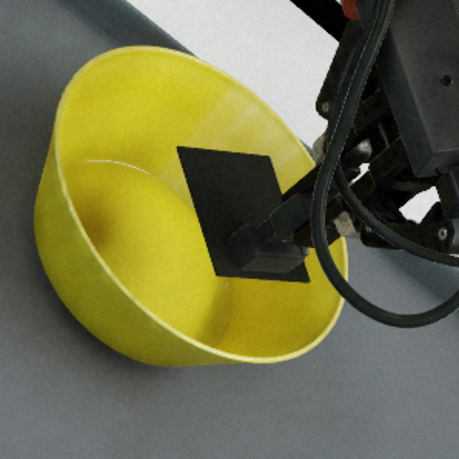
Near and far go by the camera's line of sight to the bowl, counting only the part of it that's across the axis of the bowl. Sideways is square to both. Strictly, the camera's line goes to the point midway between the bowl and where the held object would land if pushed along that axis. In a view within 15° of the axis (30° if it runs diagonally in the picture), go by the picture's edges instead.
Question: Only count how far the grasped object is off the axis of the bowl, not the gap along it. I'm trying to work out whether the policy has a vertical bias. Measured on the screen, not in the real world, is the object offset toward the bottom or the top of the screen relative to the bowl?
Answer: Bottom
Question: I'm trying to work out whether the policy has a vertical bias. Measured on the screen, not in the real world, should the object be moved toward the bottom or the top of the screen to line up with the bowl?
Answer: Top
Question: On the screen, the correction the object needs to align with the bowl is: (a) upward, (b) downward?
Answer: (a) upward
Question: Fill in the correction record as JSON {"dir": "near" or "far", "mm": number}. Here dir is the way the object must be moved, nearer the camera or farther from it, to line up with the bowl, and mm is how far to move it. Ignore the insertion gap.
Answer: {"dir": "near", "mm": 2.5}
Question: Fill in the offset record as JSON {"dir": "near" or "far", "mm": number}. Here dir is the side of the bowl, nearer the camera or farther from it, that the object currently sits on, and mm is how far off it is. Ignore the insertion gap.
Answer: {"dir": "far", "mm": 2.5}
